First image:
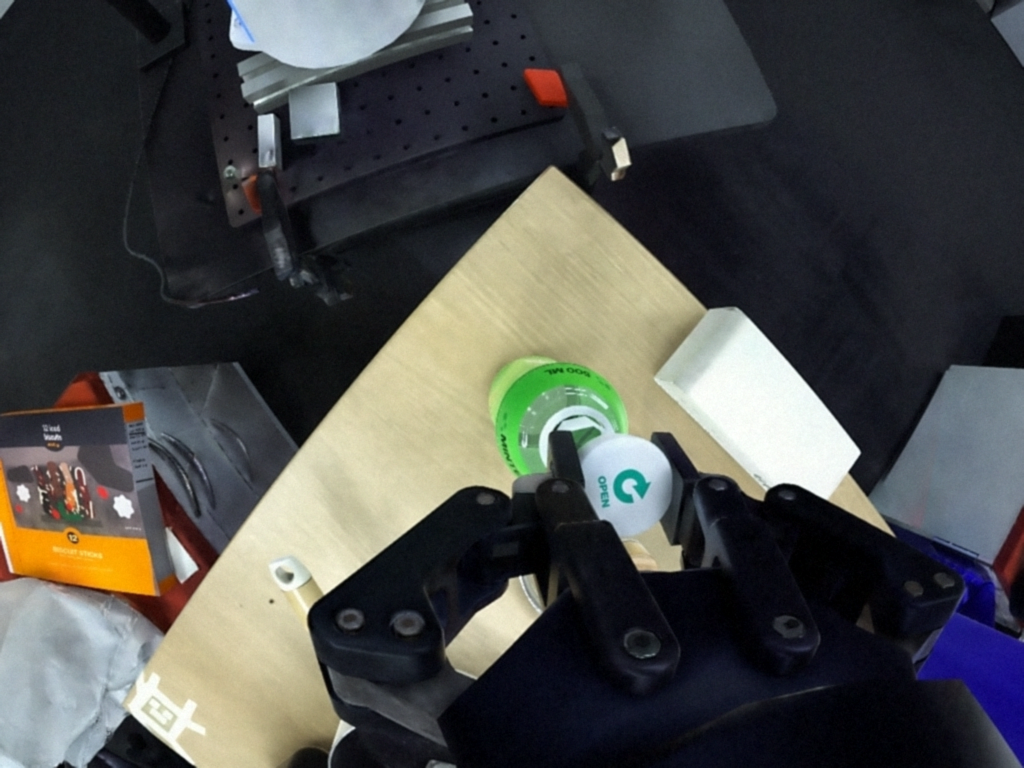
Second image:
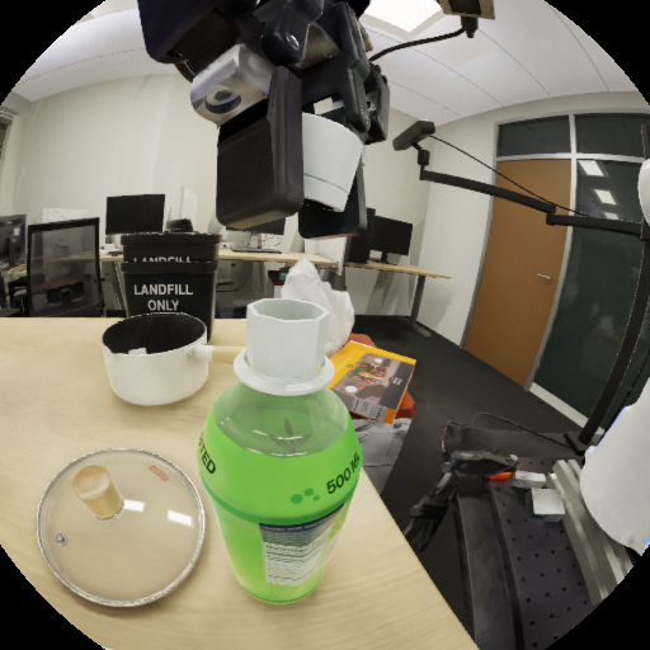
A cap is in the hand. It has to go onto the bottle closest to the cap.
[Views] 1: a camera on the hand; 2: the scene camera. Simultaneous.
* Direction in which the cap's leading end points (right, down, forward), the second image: [-0.28, 0.90, 0.33]
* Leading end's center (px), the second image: (291, 198)
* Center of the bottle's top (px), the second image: (288, 308)

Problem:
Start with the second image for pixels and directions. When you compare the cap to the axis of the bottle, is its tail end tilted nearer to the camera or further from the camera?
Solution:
Nearer

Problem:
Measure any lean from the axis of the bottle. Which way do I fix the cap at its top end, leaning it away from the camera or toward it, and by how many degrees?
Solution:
Away from the camera, 2°
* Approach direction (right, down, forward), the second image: [-0.12, 0.94, 0.32]
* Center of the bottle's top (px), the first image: (587, 454)
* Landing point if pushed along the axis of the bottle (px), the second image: (280, 307)
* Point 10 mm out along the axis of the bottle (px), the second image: (291, 275)

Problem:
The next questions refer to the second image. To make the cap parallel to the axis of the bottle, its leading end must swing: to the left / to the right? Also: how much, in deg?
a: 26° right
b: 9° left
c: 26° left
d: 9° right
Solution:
d

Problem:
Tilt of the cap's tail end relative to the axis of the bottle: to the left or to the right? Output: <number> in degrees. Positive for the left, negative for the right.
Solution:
-9
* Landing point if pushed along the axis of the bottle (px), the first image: (591, 458)
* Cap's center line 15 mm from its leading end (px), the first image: (622, 484)
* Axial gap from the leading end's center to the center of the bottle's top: 31.7 mm
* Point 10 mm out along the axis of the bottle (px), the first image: (593, 459)

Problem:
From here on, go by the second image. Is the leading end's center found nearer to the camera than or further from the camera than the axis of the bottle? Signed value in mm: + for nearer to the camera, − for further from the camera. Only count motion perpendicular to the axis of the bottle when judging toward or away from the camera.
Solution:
0.1
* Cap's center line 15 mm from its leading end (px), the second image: (306, 149)
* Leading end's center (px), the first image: (612, 479)

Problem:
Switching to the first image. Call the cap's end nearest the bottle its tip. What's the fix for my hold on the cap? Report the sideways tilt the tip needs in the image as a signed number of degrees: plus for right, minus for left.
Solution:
-4°

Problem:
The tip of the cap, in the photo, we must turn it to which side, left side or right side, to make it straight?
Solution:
left
